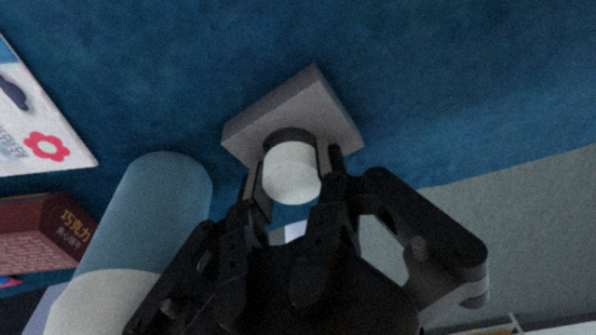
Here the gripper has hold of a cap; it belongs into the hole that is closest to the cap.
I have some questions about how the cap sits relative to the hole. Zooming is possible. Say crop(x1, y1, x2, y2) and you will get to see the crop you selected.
crop(230, 100, 340, 210)
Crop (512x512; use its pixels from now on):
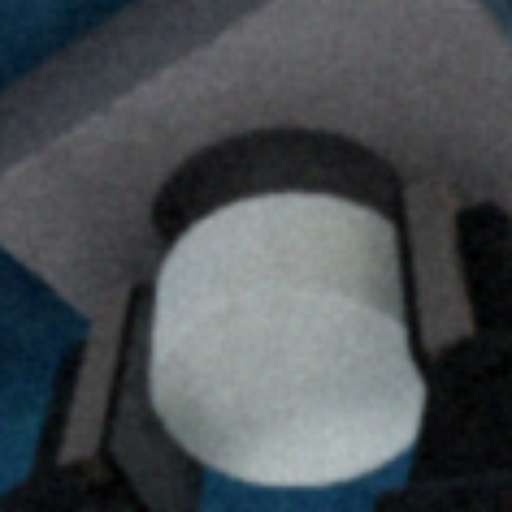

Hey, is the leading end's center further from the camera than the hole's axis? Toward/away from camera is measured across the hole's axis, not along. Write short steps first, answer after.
Leading end at (293, 301), hole at (282, 238)
Gap along the axis ≈ 15.9 mm
Pushed straight in, it lands at (286, 226)
Its miss has a component of 11.1 px nearer to the camera
Scale that way ≈ 5.41 px/mm
Offset = 11.1 / 5.41 = 2.1 mm
So: No

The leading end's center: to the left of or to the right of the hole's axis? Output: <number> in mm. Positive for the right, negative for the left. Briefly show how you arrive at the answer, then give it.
Leading end at (293, 301), hole at (282, 238)
Gap along the axis ≈ 15.9 mm
Pushed straight in, it lands at (286, 226)
Its miss has a component of 4.7 px to the right
Scale that way ≈ 7.07 px/mm
Offset = 4.7 / 7.07 = 0.7 mm
So: +0.7
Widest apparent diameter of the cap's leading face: 272 px
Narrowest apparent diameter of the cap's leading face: 203 px
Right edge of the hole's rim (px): (418, 225)
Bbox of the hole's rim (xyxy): [146, 126, 418, 335]
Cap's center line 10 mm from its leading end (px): (294, 353)
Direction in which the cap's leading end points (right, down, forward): [-0.03, -0.66, 0.75]
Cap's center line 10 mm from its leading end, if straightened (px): (298, 354)
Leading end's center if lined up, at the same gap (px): (289, 313)
